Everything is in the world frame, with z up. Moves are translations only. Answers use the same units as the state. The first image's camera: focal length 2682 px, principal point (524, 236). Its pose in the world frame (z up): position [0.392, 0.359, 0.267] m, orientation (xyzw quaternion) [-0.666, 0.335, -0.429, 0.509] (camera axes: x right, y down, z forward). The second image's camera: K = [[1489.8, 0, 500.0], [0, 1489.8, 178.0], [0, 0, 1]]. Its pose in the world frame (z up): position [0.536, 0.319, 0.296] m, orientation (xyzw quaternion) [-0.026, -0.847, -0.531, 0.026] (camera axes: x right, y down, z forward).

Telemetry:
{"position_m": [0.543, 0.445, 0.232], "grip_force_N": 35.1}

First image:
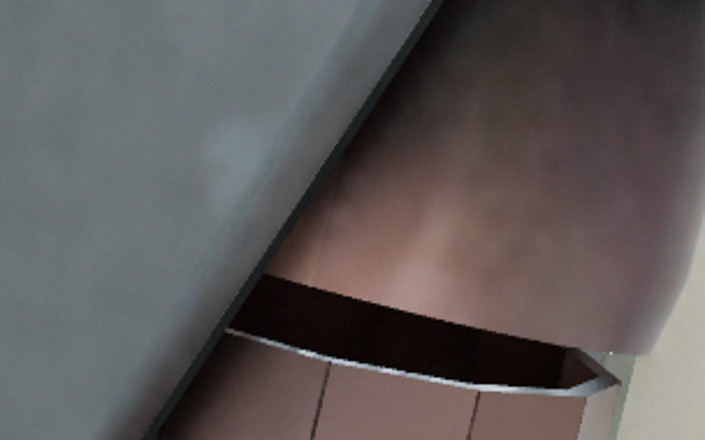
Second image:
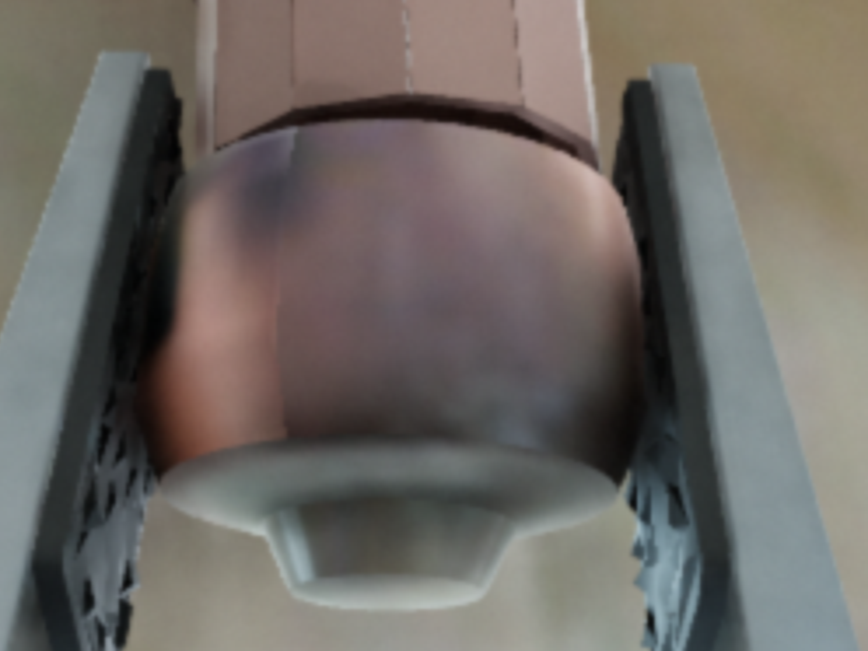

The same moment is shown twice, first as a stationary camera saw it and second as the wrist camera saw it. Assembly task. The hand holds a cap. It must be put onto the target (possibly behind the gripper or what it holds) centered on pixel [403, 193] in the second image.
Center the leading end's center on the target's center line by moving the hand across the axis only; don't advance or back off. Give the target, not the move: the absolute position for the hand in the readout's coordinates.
[0.542, 0.445, 0.232]

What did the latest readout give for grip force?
35.1 N
